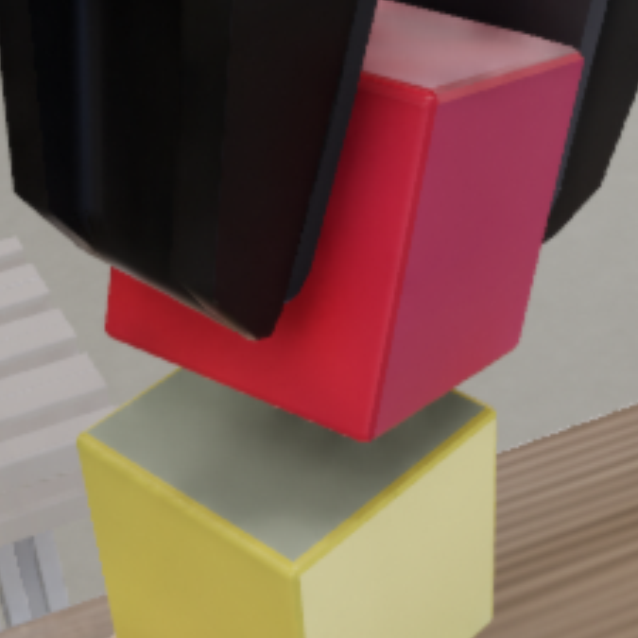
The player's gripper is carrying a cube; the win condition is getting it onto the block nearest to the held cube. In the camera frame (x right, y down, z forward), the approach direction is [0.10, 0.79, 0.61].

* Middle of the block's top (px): (283, 420)
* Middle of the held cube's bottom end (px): (317, 344)
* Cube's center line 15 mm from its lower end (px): (342, 194)
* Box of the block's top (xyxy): [68, 296, 503, 576]
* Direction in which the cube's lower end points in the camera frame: [-0.12, 0.90, 0.42]
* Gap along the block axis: 6.8 mm
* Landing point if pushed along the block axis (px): (321, 400)
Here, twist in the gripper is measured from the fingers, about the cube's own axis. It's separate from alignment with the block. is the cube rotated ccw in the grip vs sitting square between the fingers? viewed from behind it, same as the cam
yes
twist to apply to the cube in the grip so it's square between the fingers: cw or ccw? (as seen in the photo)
cw
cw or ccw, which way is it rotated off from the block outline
ccw
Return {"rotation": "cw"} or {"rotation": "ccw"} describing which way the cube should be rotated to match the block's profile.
{"rotation": "cw"}
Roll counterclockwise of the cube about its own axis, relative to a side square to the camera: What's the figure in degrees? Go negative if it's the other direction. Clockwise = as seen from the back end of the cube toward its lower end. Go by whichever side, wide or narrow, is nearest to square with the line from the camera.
-28.0
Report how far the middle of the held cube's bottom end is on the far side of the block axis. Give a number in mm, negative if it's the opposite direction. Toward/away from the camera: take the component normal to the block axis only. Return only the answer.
2.6
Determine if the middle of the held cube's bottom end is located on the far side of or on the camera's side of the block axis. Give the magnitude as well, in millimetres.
2.6 mm to the far side
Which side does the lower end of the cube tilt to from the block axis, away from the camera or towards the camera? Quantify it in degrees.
12.7° towards
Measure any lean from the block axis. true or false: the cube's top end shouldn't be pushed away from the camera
true
